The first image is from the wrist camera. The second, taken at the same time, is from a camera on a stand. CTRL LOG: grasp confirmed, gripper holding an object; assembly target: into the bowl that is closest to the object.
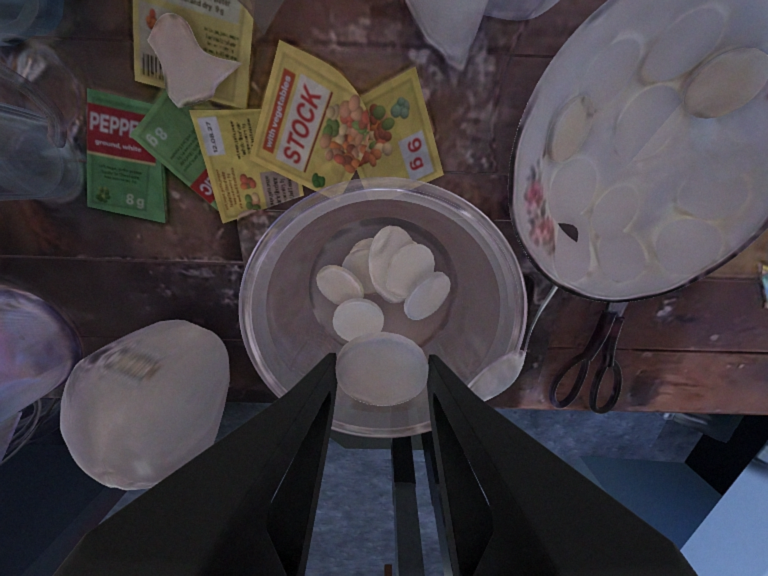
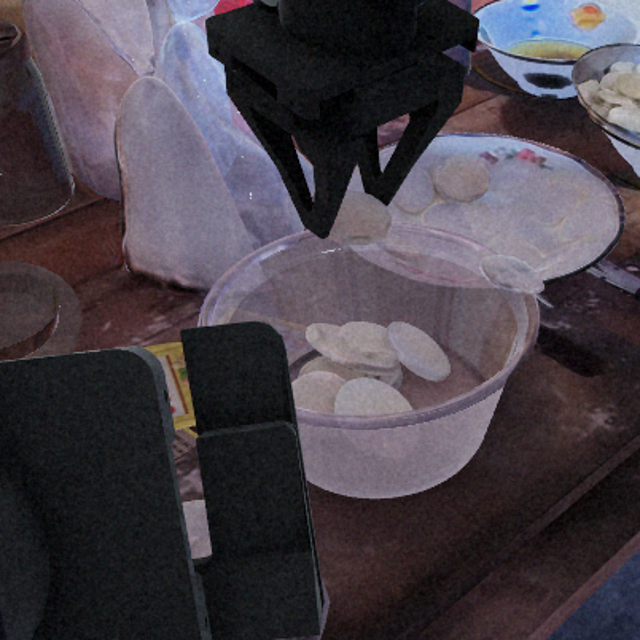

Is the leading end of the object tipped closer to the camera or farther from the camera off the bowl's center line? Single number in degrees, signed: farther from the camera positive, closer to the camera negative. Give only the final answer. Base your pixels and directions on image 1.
-11.4

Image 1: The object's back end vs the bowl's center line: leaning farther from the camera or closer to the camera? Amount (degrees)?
farther, 11.4°

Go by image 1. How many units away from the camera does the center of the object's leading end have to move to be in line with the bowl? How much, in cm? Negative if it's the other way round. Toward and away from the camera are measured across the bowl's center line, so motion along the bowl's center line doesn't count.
+1.03
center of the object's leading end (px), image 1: (382, 366)
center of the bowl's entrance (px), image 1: (383, 331)
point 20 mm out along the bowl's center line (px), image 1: (383, 349)
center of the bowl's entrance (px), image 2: (372, 308)
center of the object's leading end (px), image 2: (350, 220)
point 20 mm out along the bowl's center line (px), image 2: (369, 277)
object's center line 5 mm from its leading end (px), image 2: (350, 212)
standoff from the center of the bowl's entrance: 4.96 cm
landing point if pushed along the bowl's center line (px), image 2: (357, 301)
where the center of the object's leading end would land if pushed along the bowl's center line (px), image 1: (382, 316)

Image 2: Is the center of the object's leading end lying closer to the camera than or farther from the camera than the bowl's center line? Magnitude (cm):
farther, 0.73 cm

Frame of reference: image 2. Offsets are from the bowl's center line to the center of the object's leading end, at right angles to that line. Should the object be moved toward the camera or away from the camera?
toward the camera
